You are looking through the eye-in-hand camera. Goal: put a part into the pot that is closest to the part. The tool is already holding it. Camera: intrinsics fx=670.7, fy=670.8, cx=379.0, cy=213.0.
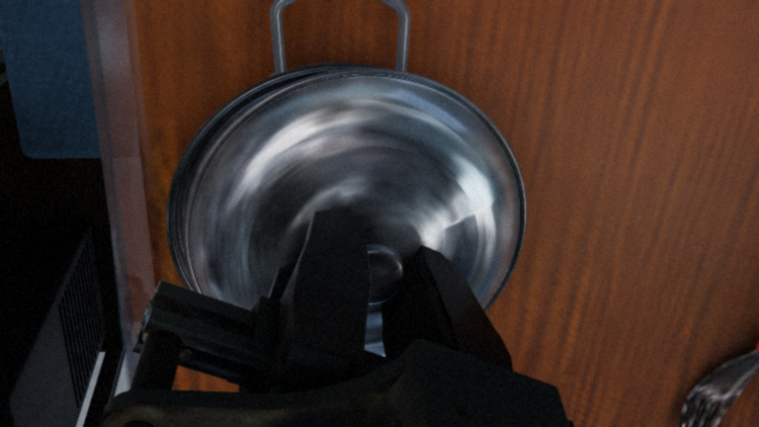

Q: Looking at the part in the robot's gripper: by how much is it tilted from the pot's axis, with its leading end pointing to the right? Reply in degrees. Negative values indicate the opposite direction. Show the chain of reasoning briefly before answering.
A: Leading end at [357, 234]
20 mm back along its center line: [368, 271]
If it were straight, that would be at [368, 272]
The difference has a component of 0.7 px to the right
At about 3.93 px/mm, that's 0.7 / 3.93 = 0.2 mm
Its rear end leans asin(0.2 / 20) = 1° that way, so its leading end points to the left
Answer: -1
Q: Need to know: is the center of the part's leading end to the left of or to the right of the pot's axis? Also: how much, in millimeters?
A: right, 4.7 mm
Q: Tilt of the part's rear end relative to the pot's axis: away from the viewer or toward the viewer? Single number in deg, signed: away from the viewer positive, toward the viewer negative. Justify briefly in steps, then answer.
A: If it were straight, the part would be seen about 30° from end-on
It's seen about 29° from end-on
Its rear end leans 30 - 29 = 1° toward the viewer, so its leading end points away from the viewer
Answer: -1
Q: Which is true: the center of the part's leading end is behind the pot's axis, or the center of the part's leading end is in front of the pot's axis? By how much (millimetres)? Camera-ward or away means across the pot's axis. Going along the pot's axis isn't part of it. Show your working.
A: Leading end at [357, 234], pot at [338, 228]
Gap along the axis ≈ 14.3 mm
Pushed straight in, it lands at [350, 212]
Its miss has a component of 12.5 px toward the viewer
Scale that way ≈ 2.92 px/mm
Offset = 12.5 / 2.92 = 4.3 mm
Answer: in front, 4.3 mm
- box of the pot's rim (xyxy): [175, 69, 492, 353]
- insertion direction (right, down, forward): [-0.17, -0.45, 0.88]
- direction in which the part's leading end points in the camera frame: [-0.17, -0.44, 0.88]
